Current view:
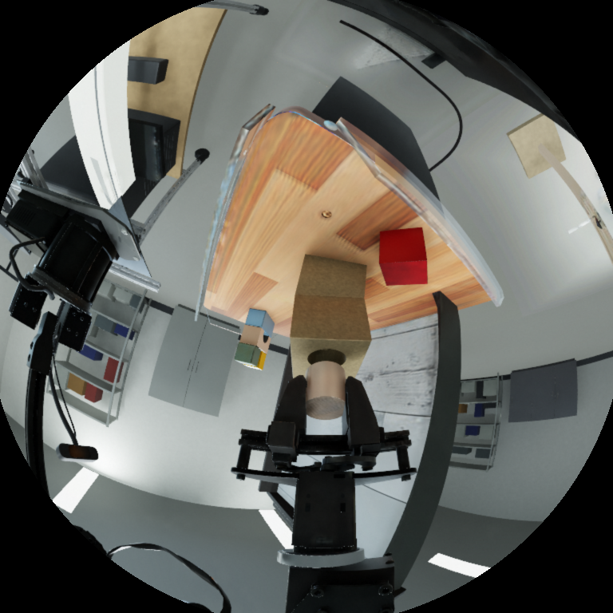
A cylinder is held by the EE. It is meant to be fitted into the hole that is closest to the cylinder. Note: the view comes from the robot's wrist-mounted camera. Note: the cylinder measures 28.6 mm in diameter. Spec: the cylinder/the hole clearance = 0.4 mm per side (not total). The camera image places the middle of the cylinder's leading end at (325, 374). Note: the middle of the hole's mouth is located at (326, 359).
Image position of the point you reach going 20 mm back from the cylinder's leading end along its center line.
(325, 396)
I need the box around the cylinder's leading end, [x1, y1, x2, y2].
[305, 360, 345, 386]
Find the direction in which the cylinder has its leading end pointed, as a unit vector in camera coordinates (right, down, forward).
[0.06, -0.51, 0.86]
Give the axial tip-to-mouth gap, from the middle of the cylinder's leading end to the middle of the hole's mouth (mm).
14
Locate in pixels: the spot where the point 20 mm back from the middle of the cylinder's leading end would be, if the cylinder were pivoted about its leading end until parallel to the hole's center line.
(325, 400)
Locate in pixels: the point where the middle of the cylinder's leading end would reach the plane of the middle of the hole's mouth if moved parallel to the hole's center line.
(325, 358)
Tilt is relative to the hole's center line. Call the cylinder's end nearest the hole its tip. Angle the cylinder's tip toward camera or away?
toward
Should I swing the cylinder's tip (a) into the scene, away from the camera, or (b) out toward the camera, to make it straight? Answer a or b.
b
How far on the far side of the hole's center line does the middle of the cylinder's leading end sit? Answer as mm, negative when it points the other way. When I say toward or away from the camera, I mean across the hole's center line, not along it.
-1
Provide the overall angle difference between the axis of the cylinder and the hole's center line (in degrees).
15
